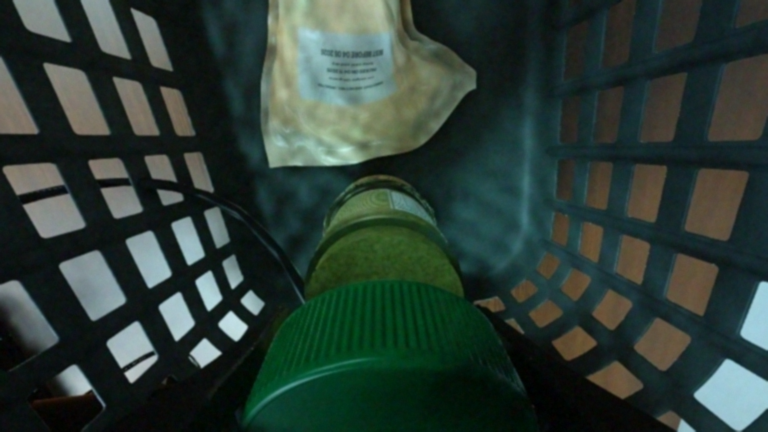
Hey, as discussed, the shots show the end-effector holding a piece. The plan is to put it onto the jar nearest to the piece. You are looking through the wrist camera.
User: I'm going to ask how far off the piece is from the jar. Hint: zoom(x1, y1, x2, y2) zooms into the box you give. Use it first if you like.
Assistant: zoom(210, 72, 570, 432)
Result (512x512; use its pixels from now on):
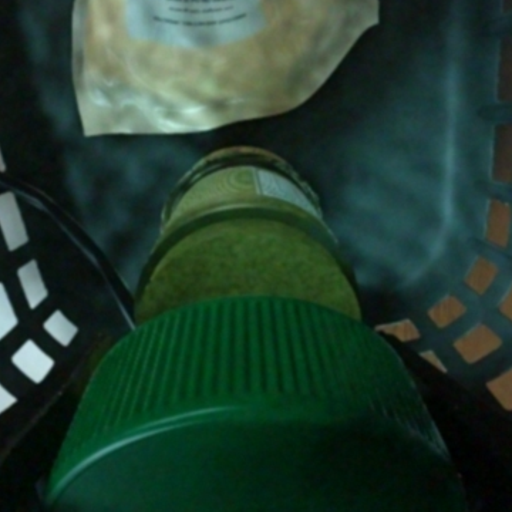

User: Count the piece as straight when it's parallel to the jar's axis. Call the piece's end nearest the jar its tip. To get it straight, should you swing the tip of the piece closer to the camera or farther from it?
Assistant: farther

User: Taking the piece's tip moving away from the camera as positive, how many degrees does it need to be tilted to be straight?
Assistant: 6°

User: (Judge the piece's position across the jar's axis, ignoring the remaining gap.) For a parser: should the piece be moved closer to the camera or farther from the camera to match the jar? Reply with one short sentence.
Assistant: It should be moved closer to the camera.

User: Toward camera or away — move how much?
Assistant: 4.5 mm toward the camera.
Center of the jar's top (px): (249, 339)
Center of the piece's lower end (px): (250, 424)
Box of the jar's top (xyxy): [134, 233, 363, 426]
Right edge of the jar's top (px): (363, 336)
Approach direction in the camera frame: [-0.01, -0.29, 0.96]
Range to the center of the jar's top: 9.6 cm
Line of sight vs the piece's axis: 56°
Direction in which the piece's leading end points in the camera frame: [-0.02, -0.39, 0.92]
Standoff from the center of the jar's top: 20.7 mm
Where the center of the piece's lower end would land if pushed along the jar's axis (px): (248, 353)
